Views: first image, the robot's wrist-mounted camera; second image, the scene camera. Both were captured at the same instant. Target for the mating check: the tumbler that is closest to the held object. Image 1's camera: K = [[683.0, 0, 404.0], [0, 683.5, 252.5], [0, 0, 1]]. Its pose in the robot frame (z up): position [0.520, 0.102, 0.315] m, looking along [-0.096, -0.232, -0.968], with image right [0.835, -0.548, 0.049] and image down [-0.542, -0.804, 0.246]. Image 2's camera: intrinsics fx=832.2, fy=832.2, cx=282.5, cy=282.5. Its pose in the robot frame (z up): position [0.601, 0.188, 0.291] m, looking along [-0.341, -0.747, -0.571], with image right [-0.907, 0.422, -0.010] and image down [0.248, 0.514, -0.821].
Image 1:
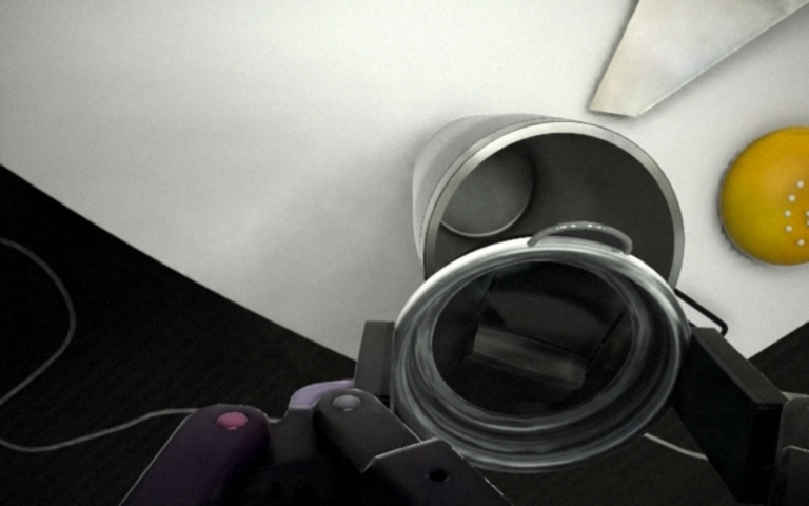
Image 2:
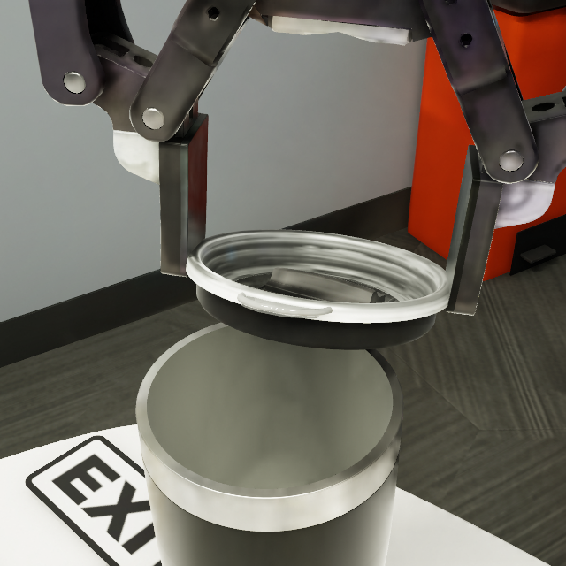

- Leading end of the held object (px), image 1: (530,340)
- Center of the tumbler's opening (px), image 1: (555,255)
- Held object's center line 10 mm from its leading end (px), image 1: (536,367)
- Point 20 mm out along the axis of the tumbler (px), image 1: (576,276)
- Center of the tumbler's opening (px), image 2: (269,394)
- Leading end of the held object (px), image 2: (315,305)
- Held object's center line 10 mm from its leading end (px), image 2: (319,270)
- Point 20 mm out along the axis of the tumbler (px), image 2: (268,335)
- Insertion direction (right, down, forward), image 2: [0.01, 0.82, 0.57]
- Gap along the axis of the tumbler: 17.9 mm
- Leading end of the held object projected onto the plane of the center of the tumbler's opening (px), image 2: (314,356)
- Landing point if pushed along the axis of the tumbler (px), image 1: (515,316)

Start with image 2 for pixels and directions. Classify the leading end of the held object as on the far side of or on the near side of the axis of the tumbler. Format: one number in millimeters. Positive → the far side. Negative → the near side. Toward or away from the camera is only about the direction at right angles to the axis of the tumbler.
15.6

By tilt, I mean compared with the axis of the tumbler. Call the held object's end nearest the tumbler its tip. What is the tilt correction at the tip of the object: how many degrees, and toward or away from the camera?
18° away from the camera

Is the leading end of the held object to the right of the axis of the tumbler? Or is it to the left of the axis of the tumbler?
Right

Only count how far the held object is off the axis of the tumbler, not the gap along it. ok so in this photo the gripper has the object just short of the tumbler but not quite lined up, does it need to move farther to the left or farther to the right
farther to the left

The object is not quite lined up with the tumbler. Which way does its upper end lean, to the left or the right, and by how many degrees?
To the right, 6°

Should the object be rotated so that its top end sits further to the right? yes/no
no

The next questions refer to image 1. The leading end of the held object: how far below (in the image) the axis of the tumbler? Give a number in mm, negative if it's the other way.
17.1

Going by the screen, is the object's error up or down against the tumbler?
The error is down on the screen.
